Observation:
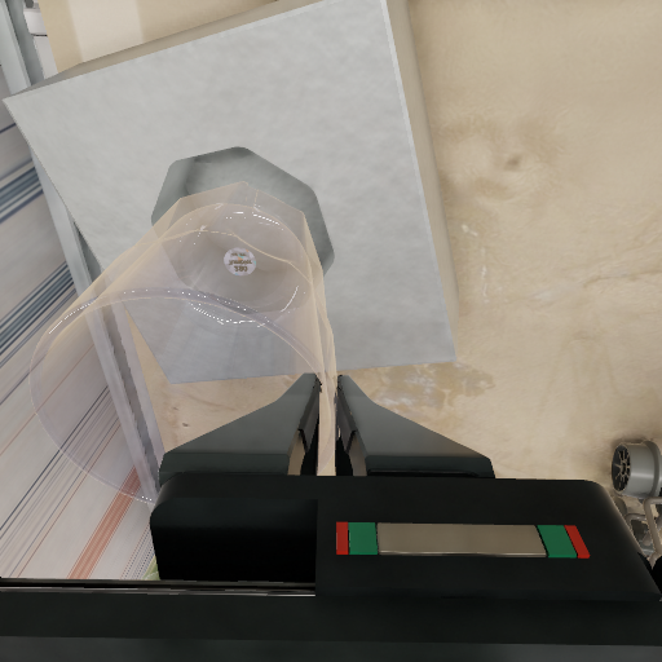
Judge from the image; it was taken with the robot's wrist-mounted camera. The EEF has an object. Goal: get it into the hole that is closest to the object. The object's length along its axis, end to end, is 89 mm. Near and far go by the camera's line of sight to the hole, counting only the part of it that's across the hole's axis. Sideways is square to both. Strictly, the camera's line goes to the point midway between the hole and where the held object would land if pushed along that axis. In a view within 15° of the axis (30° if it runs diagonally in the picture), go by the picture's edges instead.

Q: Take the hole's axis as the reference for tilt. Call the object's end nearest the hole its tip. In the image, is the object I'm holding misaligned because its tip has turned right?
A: No
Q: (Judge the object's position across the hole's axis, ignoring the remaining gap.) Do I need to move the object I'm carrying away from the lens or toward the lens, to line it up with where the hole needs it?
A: I need to move it toward the lens.
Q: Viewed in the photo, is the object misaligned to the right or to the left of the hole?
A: Right
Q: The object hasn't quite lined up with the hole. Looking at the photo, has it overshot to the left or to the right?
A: It has overshot to the right.
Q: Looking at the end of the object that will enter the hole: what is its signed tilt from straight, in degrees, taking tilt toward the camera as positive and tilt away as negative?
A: -7°
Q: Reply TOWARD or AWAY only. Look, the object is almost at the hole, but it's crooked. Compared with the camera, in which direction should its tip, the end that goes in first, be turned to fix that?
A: TOWARD
